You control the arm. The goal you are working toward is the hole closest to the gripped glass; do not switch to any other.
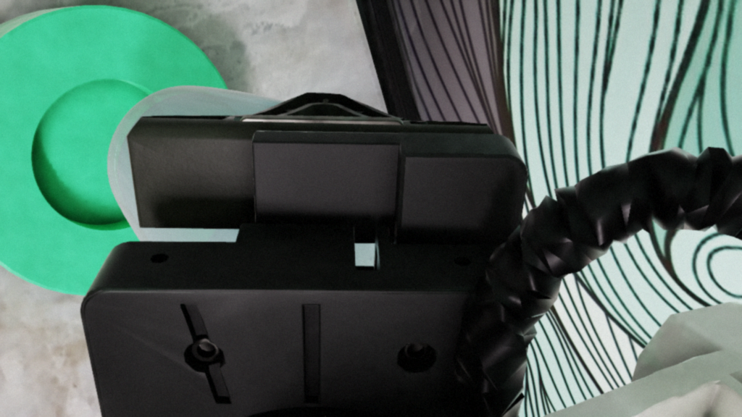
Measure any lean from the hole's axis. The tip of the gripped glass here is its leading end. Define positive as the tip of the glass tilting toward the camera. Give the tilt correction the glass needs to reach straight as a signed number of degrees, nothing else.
-5
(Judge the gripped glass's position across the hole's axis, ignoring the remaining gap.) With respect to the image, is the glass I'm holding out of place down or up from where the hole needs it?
up
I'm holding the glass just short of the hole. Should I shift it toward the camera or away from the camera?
I should shift it toward the camera.
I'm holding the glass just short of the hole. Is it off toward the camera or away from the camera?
It's off away from the camera.
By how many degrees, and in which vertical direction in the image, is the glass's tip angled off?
9° up
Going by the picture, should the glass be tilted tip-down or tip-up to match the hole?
tip-down
